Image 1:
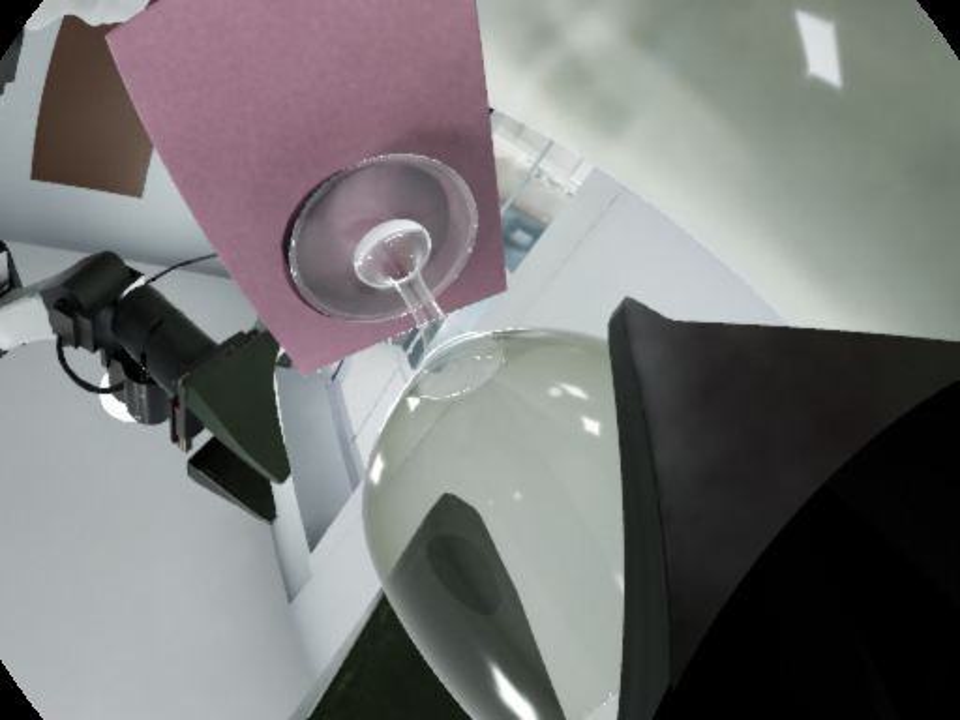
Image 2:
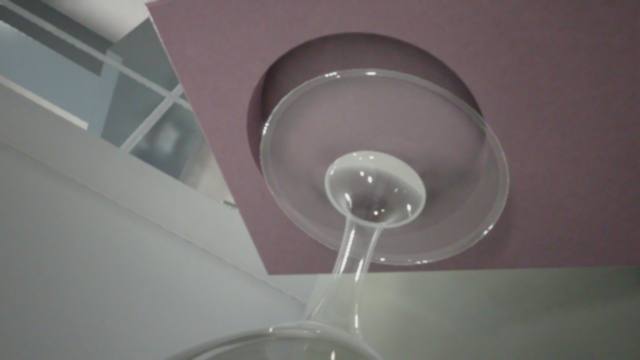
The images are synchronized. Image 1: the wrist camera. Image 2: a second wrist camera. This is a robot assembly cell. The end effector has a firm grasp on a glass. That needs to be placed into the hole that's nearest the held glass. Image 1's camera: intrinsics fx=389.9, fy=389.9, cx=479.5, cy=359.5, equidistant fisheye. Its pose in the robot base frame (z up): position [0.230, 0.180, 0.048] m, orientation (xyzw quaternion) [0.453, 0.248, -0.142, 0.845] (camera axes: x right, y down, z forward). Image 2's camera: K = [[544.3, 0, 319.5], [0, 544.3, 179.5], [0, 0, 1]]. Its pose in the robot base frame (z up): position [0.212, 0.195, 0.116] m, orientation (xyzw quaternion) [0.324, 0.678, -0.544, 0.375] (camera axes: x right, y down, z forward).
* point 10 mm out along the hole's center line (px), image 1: [382, 267]
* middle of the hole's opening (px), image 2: [361, 147]

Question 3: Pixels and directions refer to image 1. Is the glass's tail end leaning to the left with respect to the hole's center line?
no

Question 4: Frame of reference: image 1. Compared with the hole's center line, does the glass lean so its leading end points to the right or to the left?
left
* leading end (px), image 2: [378, 176]
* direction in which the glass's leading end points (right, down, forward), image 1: [-0.46, -0.72, 0.52]
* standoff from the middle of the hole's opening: 7.0 mm
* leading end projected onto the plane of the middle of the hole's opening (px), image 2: [382, 158]
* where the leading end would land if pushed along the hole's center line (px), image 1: [382, 233]
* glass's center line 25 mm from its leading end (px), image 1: [419, 299]
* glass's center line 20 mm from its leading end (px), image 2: [359, 239]
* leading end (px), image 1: [387, 245]

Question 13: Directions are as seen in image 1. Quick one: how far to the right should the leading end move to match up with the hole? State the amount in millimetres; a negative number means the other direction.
-3.9

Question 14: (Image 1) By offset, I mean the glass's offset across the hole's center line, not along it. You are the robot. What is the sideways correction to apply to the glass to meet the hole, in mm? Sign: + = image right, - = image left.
-3.9 mm
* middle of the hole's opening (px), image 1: [374, 249]
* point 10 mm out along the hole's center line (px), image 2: [353, 172]

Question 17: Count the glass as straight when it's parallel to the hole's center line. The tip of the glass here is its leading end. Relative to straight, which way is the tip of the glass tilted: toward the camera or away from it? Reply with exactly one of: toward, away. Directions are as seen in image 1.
toward

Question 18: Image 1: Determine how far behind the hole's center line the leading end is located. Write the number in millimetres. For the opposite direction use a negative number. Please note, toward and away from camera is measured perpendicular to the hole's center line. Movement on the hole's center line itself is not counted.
-4.2

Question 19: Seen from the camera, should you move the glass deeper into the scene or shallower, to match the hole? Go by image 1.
Deeper
